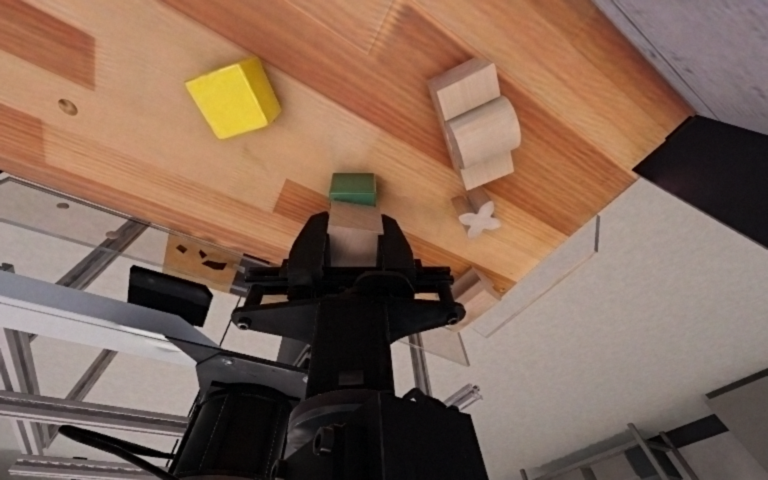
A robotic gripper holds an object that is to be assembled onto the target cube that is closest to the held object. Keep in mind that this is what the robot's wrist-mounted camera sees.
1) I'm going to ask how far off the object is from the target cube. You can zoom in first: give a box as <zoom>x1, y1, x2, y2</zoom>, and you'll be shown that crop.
<zoom>310, 160, 410, 260</zoom>
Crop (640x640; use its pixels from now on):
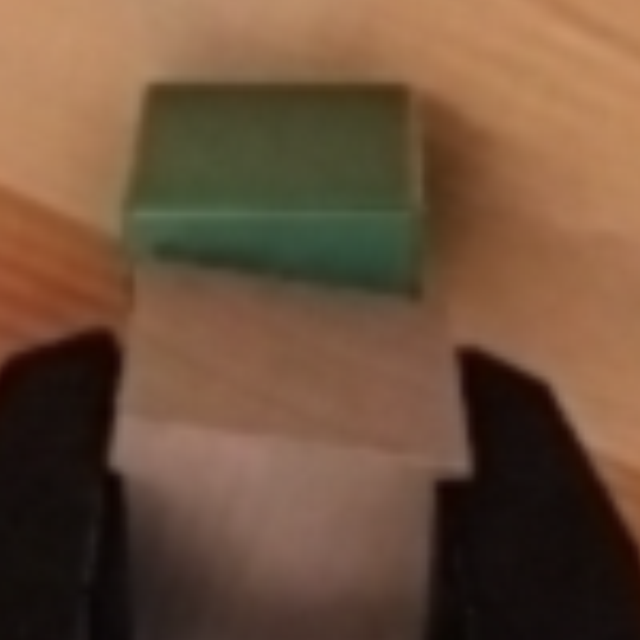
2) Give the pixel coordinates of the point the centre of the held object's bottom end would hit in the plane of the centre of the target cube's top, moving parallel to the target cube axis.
[275, 389]
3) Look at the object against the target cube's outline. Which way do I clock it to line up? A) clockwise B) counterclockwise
B
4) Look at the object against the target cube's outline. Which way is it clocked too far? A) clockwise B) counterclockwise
A
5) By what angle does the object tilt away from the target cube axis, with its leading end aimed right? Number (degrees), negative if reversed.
-0.8
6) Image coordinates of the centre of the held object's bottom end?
[274, 404]
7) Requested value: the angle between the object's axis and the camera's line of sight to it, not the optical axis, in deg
31.6 degrees
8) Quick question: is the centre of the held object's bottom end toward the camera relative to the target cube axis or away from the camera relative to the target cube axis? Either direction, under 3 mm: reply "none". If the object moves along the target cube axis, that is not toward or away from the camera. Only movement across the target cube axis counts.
away
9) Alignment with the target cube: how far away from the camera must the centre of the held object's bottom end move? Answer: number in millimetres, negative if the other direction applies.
-6
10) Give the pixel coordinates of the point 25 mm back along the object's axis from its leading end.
[271, 553]
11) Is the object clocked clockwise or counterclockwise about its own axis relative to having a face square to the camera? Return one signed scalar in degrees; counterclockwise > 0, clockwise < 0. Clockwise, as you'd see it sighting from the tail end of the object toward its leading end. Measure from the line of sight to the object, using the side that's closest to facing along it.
-7.5
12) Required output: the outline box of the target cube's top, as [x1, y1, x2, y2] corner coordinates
[116, 203, 424, 458]
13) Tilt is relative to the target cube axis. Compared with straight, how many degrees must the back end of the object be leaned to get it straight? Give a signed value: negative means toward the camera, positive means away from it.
+2.5°
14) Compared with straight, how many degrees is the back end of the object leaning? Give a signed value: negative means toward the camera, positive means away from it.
-2.5°
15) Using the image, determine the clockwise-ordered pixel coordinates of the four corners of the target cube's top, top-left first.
[116, 203], [424, 205], [419, 456], [139, 458]
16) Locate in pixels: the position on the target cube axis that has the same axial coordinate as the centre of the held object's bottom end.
[275, 352]
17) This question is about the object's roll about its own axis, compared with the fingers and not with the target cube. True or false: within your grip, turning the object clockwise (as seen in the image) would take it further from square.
True
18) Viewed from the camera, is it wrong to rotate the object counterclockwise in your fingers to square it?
No
